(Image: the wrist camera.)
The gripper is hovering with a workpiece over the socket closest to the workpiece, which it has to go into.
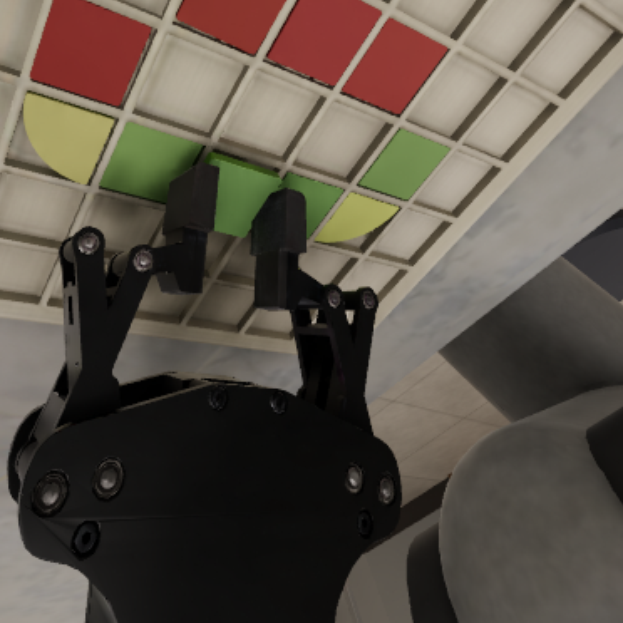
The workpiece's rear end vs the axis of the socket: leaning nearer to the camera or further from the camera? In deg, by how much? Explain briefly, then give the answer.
If it were straight, the workpiece would be seen about 43° from end-on
It's seen about 42° from end-on
Its rear end leans 43 - 42 = 1° nearer to the camera, so its leading end points further from the camera
So: nearer, 1°
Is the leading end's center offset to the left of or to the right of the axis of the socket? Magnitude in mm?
left, 1.6 mm
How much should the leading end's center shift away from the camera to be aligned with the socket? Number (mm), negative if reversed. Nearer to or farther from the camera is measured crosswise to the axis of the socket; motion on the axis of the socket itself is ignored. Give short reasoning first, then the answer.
Leading end at x=226, y=193, socket at x=230, y=189
Gap along the axis ≈ 7.4 mm
Pushed straight in, it lands at x=221, y=179
Its miss has a component of 12.2 px nearer to the camera
Scale that way ≈ 2.23 px/mm
Offset = 12.2 / 2.23 = 5.5 mm
So: +5.5
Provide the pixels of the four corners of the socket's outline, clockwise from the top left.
x=213, y=147, x=281, y=169, x=244, y=224, x=179, y=208
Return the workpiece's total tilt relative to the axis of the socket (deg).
1°
